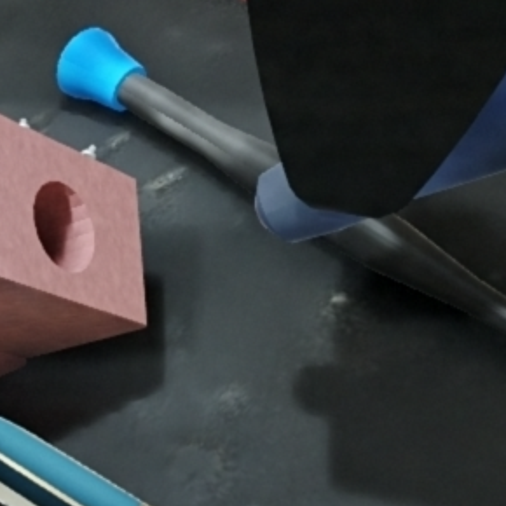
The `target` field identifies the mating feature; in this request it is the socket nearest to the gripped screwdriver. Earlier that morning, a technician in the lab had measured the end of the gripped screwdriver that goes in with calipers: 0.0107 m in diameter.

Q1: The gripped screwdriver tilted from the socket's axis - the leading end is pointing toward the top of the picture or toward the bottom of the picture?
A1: down

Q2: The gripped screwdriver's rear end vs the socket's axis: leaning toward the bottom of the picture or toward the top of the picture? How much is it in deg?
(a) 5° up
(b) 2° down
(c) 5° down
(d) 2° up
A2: a

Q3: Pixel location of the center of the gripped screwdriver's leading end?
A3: (263, 214)

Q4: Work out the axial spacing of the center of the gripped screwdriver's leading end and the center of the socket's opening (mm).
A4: 26.0

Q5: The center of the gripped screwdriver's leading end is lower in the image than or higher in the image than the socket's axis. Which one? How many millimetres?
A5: 6.5 mm lower

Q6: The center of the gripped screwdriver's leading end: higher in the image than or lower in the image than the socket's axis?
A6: lower

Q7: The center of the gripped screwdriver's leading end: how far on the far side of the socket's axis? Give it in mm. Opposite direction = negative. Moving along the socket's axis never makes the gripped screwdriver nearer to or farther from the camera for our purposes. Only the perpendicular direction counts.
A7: 5.4

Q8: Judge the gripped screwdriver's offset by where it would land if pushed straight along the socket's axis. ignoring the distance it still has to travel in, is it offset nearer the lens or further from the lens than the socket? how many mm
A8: further from the lens, 5.4 mm

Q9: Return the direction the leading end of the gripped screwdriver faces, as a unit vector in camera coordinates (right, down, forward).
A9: [-0.75, 0.39, 0.53]

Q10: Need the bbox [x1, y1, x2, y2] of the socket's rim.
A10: [33, 181, 94, 272]

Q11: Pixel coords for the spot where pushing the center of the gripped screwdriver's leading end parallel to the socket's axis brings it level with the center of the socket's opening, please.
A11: (101, 264)

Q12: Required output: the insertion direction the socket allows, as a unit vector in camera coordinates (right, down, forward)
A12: [-0.74, 0.30, 0.60]

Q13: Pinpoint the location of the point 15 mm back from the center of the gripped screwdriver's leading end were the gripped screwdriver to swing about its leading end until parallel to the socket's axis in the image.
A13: (375, 179)

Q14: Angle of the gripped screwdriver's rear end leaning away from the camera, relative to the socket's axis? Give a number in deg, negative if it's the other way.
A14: 5

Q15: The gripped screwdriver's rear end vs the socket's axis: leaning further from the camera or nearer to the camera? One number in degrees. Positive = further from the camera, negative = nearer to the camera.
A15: 5

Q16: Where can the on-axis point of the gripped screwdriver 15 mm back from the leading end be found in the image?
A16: (373, 167)

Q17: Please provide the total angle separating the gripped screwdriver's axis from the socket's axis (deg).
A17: 7
